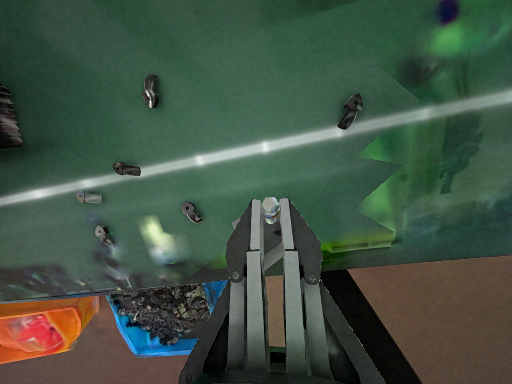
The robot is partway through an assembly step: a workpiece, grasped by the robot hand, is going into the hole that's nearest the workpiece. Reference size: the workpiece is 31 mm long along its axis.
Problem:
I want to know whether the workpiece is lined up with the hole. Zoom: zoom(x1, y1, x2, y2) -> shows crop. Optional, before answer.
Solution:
zoom(220, 170, 320, 270)
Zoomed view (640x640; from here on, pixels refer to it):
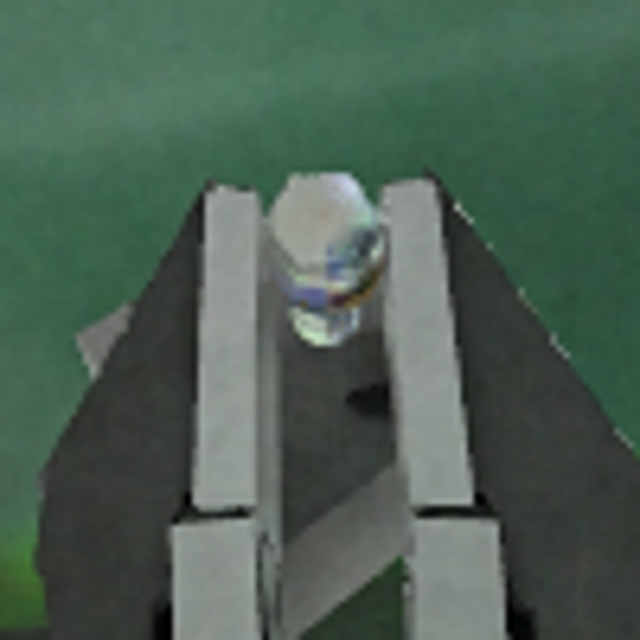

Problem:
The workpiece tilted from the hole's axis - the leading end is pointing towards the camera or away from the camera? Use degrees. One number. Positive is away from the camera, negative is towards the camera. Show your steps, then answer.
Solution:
If it were straight, the workpiece would be seen about 32° from end-on
It's seen about 21° from end-on
Its rear end leans 32 - 21 = 11° towards the camera, so its leading end points away from the camera
Answer: 11

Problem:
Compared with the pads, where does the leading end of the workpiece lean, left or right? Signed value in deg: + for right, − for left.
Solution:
-2

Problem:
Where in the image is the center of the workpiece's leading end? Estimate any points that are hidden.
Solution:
(326, 314)

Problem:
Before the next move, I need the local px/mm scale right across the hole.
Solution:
6.5

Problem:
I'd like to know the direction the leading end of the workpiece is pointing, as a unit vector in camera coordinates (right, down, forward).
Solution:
[0.10, 0.52, 0.85]

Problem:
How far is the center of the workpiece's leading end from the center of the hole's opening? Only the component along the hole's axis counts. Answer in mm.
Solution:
17.6 mm

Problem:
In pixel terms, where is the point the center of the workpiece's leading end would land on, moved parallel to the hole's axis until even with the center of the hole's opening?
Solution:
(329, 374)
